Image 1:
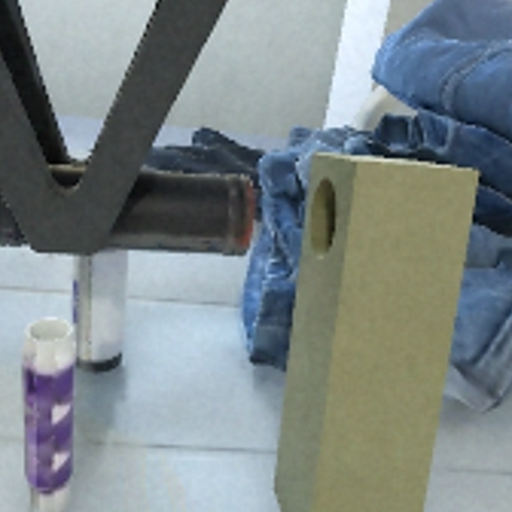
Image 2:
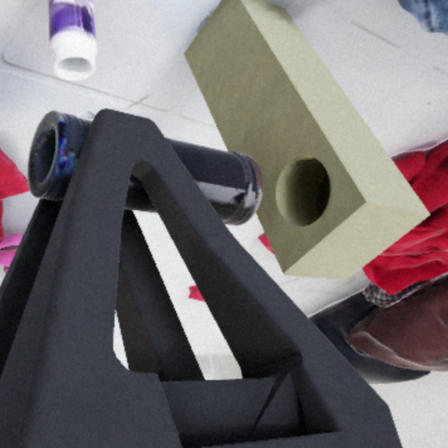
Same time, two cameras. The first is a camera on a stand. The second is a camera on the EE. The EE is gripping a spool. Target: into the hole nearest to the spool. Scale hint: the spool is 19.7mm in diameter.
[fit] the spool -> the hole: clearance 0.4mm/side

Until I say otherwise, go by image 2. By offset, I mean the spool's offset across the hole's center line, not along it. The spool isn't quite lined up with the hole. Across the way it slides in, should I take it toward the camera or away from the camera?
toward
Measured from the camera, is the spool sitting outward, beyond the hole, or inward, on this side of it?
Outward
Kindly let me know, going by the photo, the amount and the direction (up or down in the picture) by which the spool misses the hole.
Down, 3.0 mm
